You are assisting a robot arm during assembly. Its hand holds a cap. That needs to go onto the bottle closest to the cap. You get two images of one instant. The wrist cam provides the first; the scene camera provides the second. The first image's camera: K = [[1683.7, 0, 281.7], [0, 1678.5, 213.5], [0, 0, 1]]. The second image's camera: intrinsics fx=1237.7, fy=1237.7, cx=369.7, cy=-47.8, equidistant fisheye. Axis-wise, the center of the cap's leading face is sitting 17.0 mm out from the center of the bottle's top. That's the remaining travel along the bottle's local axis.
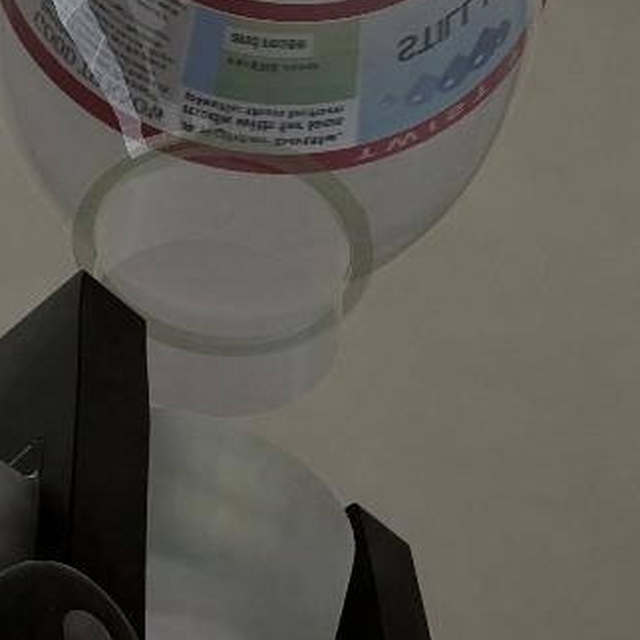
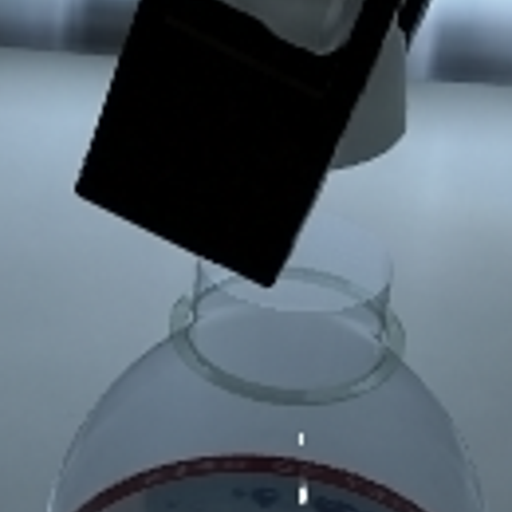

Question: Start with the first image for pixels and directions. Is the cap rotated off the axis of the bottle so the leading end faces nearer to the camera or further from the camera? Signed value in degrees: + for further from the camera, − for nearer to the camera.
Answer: -2
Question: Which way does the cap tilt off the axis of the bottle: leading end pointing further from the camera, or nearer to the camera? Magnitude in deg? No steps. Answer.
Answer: nearer, 2°
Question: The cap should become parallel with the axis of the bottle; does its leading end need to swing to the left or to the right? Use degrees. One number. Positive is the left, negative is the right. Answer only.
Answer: 7
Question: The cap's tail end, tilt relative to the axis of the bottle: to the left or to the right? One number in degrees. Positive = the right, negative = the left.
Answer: -7
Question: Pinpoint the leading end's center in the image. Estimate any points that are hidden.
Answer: (184, 516)
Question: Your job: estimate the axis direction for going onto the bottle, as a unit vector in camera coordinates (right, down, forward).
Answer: [0.06, -0.67, 0.74]
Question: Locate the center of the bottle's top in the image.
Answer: (212, 333)
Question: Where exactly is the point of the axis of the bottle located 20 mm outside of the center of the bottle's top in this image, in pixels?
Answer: (188, 515)
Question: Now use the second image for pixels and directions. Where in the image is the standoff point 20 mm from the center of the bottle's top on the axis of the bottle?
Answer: (312, 99)
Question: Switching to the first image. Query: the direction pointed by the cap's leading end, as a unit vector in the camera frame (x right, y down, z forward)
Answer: [0.19, -0.68, 0.71]
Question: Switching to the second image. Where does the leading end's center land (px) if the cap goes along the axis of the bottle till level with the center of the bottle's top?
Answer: (260, 260)
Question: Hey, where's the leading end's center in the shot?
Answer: (273, 126)
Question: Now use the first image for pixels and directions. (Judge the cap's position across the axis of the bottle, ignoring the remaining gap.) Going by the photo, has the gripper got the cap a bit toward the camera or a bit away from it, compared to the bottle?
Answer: A bit away from the camera, 4.2 mm.
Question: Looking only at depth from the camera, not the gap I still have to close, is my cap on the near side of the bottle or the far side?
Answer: It's on the far side.
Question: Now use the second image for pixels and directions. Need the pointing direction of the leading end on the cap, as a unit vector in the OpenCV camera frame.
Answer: [-0.02, 0.98, 0.22]
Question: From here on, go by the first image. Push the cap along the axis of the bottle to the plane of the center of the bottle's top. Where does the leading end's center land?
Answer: (204, 364)
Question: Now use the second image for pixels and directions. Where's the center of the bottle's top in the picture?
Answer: (295, 256)
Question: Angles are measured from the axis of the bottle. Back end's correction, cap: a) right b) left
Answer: a
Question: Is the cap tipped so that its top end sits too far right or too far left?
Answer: left
